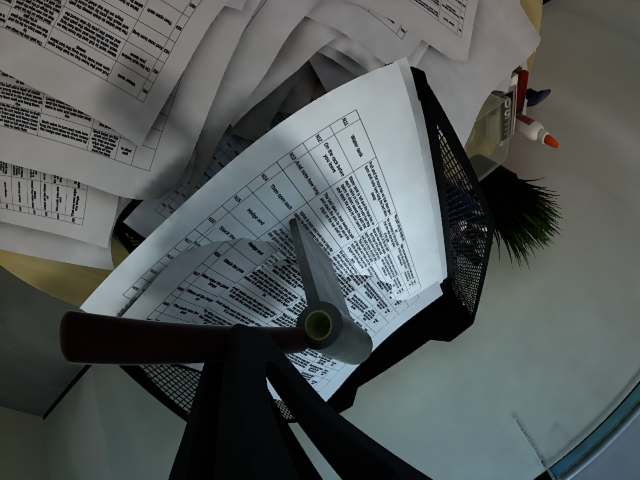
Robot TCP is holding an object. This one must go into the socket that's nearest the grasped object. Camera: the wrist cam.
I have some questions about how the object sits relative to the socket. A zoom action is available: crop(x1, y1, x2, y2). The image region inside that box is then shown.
crop(250, 290, 350, 390)
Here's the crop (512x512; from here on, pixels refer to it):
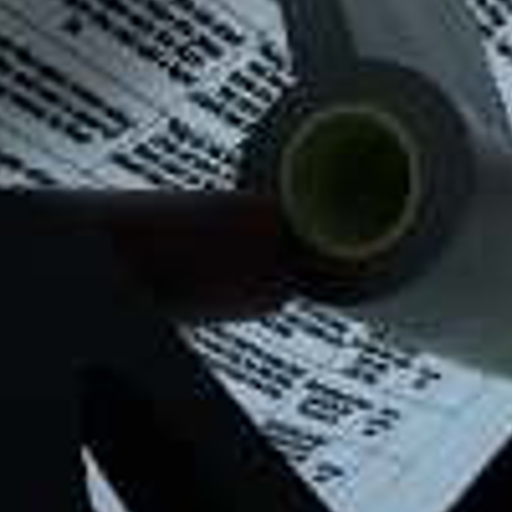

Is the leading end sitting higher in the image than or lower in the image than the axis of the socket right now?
lower

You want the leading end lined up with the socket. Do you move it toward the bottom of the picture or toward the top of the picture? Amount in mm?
up, 10 mm

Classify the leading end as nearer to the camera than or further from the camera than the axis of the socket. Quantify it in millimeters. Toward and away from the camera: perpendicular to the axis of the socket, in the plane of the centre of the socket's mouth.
further, 4 mm

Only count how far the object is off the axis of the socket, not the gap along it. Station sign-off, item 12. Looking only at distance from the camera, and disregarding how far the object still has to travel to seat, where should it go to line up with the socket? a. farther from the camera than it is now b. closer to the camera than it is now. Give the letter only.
b
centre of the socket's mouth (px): (349, 179)
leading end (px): (254, 253)
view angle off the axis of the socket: 28.1°
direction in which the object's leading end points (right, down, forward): [0.46, 0.24, 0.85]
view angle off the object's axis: 31.6°
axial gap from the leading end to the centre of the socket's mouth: 1 mm
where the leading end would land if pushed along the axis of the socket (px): (260, 256)
